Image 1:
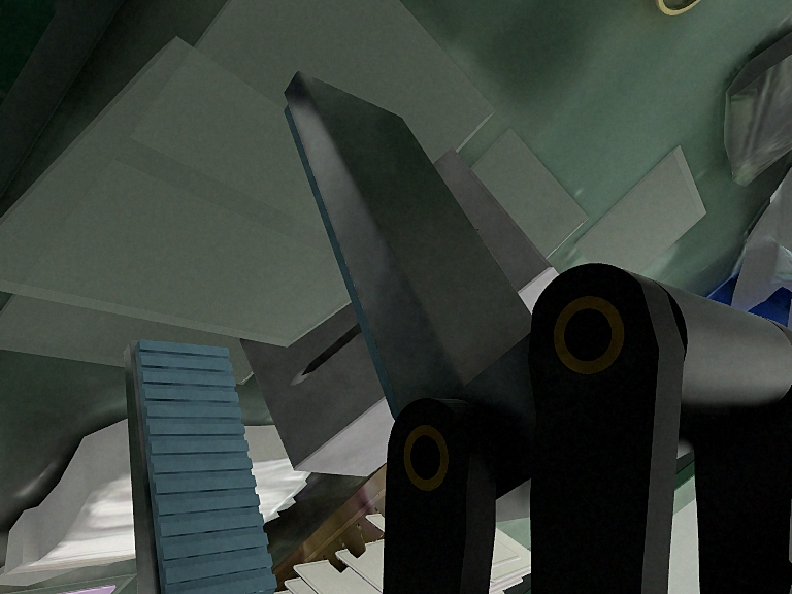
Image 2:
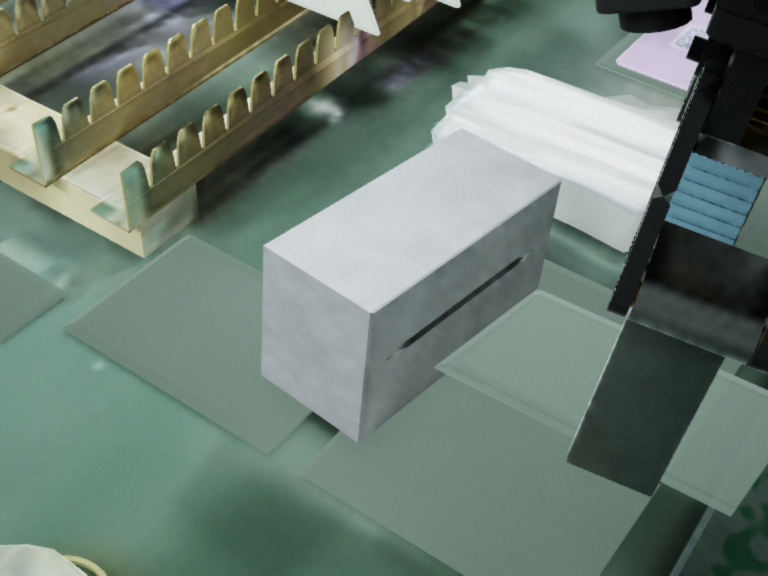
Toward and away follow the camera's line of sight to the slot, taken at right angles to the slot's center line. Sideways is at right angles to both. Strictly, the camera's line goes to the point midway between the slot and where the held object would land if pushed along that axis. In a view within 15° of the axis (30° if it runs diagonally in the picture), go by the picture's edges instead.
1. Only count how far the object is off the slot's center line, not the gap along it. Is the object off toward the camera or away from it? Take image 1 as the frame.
toward
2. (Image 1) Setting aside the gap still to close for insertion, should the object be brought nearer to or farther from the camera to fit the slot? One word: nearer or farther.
farther
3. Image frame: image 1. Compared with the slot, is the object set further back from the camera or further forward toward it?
Further forward
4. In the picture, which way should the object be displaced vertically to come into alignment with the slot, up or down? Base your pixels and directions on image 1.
Down
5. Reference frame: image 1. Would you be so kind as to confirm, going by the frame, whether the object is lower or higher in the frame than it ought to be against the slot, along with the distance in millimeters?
Higher, 4 mm
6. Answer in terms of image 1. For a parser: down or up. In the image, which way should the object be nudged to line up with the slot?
down
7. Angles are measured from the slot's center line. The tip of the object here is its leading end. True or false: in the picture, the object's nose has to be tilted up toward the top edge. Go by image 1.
False
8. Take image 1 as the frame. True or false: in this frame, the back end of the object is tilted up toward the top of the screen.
False
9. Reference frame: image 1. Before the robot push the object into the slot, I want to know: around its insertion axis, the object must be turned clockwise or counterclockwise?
Counterclockwise
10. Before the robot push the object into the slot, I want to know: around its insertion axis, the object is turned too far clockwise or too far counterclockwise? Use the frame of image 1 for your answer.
Too far clockwise
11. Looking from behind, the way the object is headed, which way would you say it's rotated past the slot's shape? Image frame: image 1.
Clockwise.
